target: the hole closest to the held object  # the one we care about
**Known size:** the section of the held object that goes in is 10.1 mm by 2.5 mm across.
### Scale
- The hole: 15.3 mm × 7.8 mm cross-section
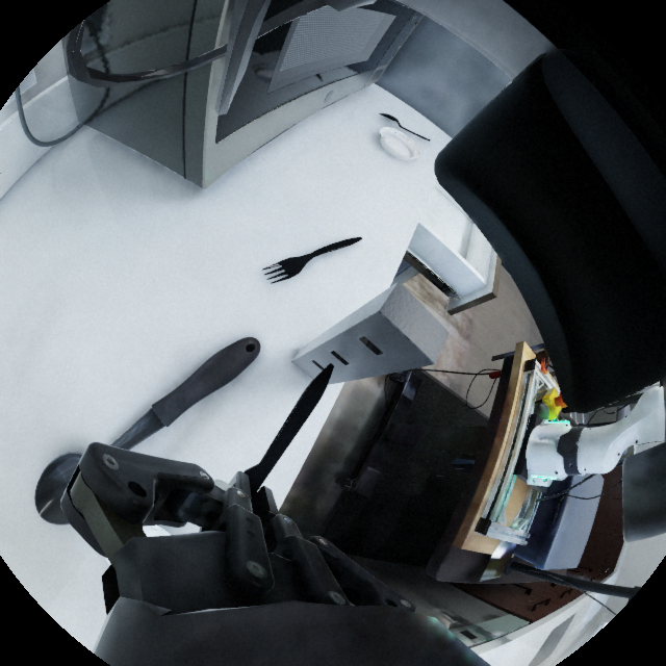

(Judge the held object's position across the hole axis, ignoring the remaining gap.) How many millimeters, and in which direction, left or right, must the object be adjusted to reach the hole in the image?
2 mm, right
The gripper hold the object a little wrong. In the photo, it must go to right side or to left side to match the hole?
Right side
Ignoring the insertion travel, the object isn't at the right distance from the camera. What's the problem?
It's too far from the camera.
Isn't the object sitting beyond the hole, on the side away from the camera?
Yes
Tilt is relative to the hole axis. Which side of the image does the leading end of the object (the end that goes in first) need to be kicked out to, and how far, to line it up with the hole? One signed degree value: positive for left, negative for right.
-3°
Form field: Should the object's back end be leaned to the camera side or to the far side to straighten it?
The back end should be leaned 12° to the far side.
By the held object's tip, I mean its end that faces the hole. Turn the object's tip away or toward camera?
toward
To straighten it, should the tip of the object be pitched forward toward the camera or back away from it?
The tip should be pitched forward toward the camera.
